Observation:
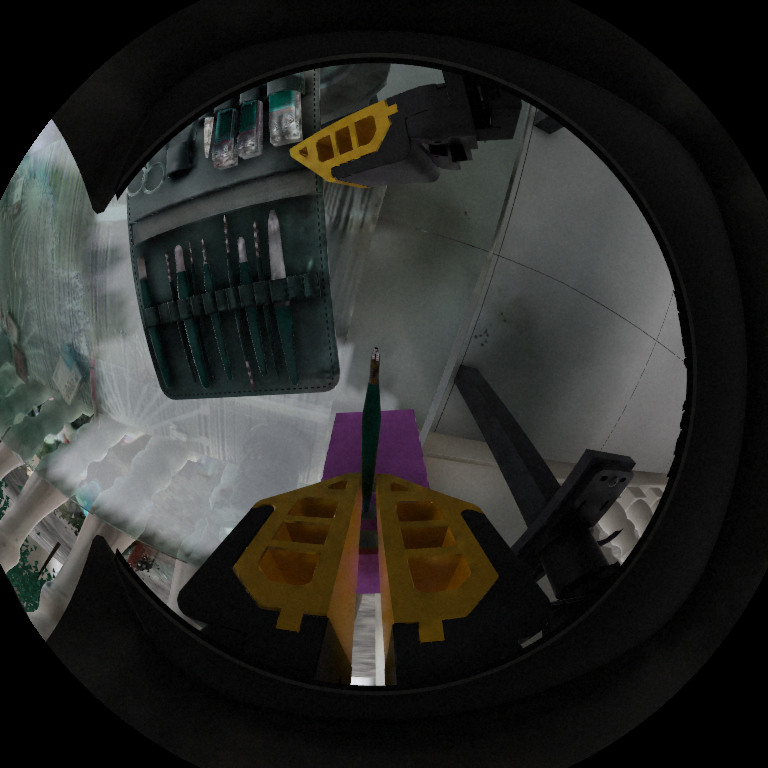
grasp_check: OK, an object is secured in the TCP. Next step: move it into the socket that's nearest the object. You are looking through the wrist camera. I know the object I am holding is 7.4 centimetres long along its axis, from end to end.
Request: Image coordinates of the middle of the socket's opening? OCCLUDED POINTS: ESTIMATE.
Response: (367, 511)

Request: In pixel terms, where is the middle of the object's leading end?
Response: (365, 511)

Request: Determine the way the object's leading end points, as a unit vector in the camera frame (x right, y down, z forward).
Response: [-0.08, 0.78, 0.63]

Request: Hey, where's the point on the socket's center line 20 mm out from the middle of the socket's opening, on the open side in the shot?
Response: (362, 476)

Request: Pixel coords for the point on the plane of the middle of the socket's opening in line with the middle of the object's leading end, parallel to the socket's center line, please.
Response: (366, 514)

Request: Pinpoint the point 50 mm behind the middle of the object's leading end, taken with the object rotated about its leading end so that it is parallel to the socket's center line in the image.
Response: (351, 400)

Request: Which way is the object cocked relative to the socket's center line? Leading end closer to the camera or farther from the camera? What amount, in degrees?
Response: farther, 14°

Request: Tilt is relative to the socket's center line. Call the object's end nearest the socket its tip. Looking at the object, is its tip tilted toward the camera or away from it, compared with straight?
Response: away

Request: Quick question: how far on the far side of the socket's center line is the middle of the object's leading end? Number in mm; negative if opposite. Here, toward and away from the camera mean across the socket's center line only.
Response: -1.8

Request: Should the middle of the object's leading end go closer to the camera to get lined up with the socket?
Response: no
